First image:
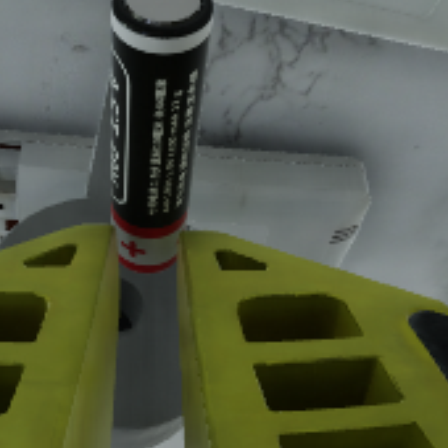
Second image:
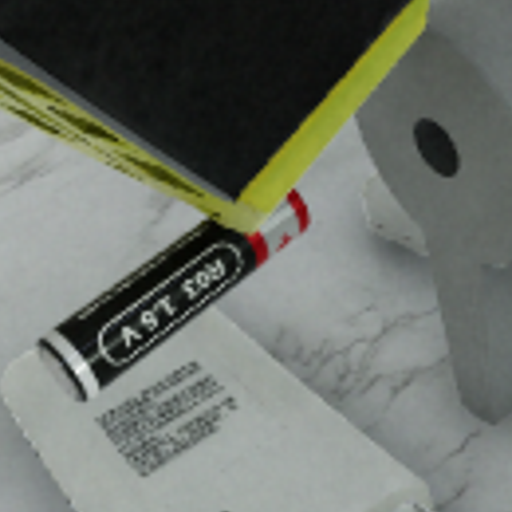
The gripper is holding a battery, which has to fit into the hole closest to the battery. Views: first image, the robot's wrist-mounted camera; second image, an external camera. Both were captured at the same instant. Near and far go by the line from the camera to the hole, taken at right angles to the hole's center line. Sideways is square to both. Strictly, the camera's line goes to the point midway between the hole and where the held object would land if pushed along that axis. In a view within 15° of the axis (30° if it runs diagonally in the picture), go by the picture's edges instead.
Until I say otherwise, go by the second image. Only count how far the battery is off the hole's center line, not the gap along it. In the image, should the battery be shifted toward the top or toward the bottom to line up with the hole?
Toward the bottom
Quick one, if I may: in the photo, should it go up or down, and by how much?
Down, 5 mm
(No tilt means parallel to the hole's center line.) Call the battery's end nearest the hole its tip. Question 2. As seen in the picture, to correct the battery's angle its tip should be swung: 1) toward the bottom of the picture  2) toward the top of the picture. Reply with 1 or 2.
1
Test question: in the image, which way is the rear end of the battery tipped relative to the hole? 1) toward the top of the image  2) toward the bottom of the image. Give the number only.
2
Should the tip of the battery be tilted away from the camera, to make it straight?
No
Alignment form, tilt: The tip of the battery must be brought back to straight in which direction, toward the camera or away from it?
The tip must be brought back 8° toward the camera.
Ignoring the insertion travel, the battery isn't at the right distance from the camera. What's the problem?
It's too close to the camera.
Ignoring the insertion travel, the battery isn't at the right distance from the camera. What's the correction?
Move it farther from the camera.
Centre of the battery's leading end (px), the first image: (146, 248)
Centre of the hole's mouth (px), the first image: (113, 303)
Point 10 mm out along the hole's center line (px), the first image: (123, 275)
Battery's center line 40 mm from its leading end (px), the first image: (160, 33)
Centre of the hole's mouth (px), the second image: (436, 148)
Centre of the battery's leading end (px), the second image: (292, 198)
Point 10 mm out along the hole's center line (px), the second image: (391, 175)
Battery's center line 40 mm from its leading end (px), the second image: (84, 354)
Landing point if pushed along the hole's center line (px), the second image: (430, 117)
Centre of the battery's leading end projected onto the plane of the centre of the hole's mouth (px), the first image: (111, 334)
